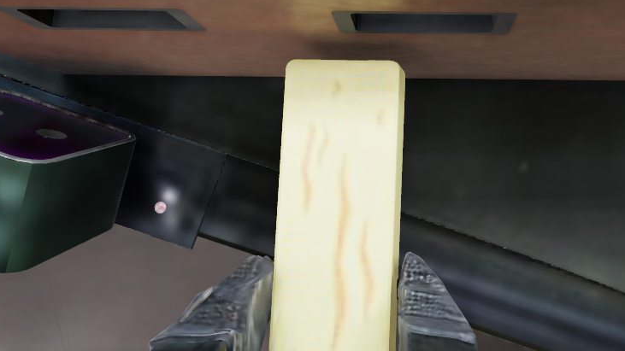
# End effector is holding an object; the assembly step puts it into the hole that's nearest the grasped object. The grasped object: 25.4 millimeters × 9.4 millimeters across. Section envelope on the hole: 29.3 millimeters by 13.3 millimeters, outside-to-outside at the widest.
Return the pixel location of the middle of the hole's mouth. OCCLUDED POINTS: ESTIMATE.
(424, 23)
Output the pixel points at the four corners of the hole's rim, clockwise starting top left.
(349, 13), (499, 15), (491, 32), (356, 31)
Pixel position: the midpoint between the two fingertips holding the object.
(337, 266)
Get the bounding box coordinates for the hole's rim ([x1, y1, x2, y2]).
[349, 13, 499, 32]
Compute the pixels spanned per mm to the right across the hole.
4.8
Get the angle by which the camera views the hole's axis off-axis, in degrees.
74.1
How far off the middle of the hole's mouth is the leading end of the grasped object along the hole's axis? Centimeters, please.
0.58 cm
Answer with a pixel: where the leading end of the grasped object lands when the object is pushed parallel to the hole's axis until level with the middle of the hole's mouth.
(347, 38)
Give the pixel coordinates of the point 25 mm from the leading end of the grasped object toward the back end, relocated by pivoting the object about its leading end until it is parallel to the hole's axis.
(343, 175)
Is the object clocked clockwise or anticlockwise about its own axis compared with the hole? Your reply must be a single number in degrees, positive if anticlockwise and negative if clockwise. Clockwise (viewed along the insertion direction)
+6.3
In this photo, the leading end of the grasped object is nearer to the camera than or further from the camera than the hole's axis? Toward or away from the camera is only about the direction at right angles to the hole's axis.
further
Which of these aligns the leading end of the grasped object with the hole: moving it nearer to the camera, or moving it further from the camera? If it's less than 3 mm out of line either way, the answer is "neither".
nearer
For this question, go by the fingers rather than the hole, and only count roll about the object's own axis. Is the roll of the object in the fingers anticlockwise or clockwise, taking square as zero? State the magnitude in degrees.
7.9° anticlockwise
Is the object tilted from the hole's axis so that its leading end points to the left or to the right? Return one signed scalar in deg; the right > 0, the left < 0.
+1.2
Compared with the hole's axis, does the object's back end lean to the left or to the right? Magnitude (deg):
1.2° left
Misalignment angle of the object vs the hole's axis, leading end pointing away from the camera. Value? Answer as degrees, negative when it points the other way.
-1.3
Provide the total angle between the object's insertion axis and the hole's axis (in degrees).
1.8
